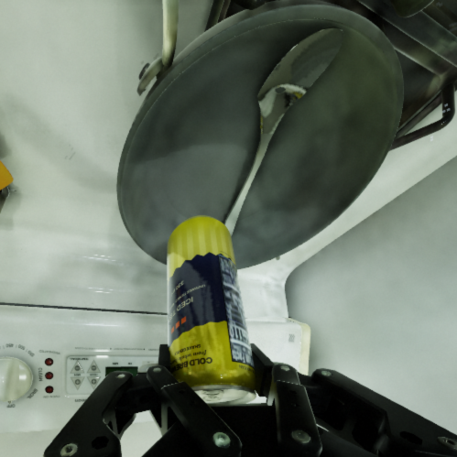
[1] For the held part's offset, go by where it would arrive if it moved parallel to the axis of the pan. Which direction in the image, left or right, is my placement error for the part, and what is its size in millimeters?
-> Left, 36.3 mm
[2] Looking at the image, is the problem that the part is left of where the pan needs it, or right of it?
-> It's left of it.
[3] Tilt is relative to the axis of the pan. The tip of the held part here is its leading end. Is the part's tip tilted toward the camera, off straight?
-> No.
